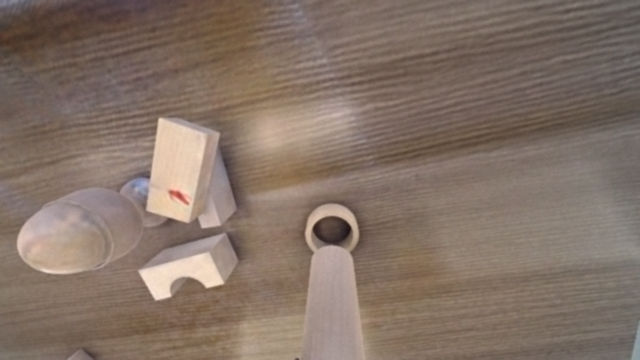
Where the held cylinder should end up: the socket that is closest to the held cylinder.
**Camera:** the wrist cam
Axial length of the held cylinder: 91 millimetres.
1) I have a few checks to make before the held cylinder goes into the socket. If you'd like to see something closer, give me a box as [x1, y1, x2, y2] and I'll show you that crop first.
[230, 120, 470, 360]
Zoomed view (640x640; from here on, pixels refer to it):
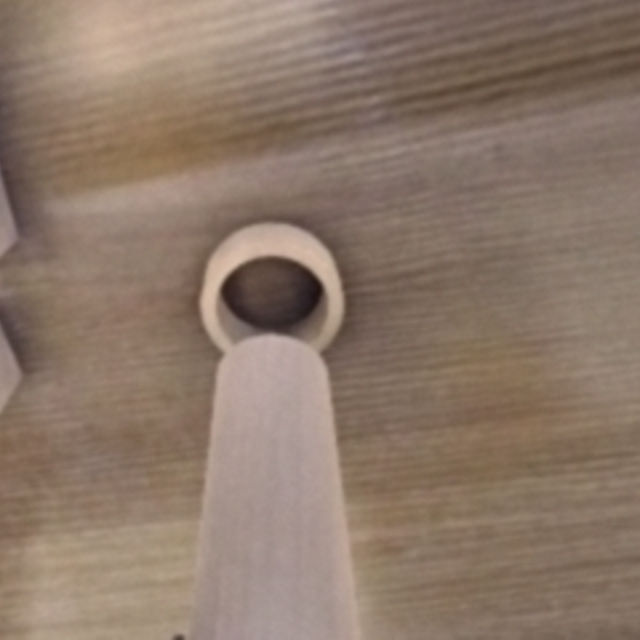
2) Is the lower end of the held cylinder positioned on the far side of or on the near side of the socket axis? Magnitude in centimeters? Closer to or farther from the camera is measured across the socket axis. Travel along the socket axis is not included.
Far side, 1.35 cm
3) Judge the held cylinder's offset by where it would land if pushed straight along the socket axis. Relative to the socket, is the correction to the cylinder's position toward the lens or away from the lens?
Toward the lens
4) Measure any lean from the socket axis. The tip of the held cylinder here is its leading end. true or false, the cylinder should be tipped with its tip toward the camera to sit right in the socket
false
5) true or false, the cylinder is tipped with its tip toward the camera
true
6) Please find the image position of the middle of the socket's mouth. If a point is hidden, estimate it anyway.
[271, 307]
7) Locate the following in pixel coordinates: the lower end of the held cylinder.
[272, 378]
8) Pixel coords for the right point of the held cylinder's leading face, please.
[327, 379]
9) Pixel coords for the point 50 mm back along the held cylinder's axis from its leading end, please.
[273, 561]
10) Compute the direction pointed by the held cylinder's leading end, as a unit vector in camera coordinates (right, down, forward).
[0.05, -0.40, 0.92]
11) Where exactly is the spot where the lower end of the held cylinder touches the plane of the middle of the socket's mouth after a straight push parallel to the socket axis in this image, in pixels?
[271, 348]
